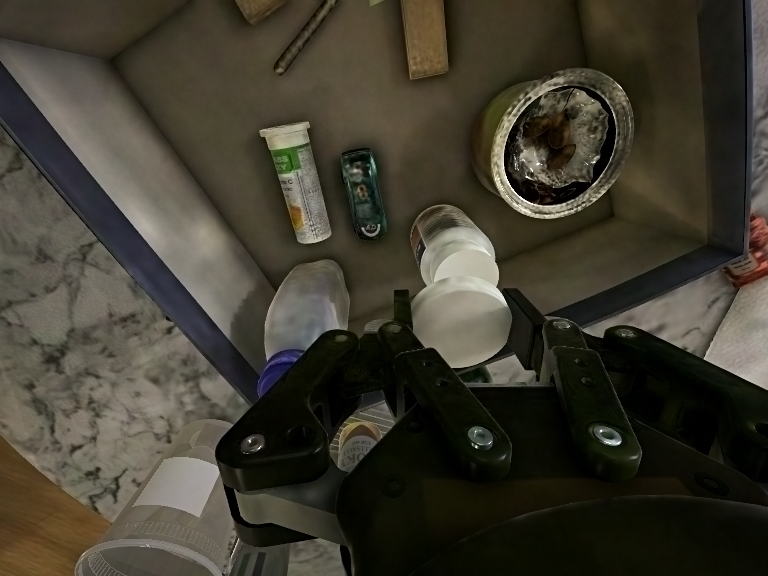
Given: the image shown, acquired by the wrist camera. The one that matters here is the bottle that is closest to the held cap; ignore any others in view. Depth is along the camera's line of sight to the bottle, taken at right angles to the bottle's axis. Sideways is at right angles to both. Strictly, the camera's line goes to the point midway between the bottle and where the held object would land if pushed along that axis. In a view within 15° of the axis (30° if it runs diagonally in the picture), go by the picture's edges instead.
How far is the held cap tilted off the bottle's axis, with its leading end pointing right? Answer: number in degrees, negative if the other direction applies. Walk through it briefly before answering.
Leading end at x=455, y=317
10 mm back along its center line: x=459, y=331
If it were straight, that would be at x=460, y=329
The difference has a component of 1.8 px left
At about 2.26 px/mm, that's 1.8 / 2.26 = 0.8 mm
Its back end leans asin(0.8 / 10) = 5° that way, so its leading end points right
=> 5
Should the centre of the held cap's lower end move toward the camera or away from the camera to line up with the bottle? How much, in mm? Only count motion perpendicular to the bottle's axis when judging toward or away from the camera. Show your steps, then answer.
Leading end at x=455, y=317, bottle at x=466, y=279
Gap along the axis ≈ 56.6 mm
Pushed straight on, it lands at x=436, y=269
Its miss has a component of 22.6 px toward the camera
Scale that way ≈ 1.43 px/mm
Offset = 22.6 / 1.43 = 15.8 mm
=> Away, 15.8 mm
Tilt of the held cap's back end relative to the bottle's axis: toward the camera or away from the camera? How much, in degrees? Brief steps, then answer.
Leading end at x=455, y=317
10 mm back along its center line: x=459, y=331
If it were straight, that would be at x=460, y=329
The difference has a component of 1.8 px away from the camera
At about 1.85 px/mm, that's 1.8 / 1.85 = 1.0 mm
Its back end leans asin(1.0 / 10) = 6° that way, so its leading end points toward the camera
=> Away, 6°
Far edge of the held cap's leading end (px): x=472, y=349
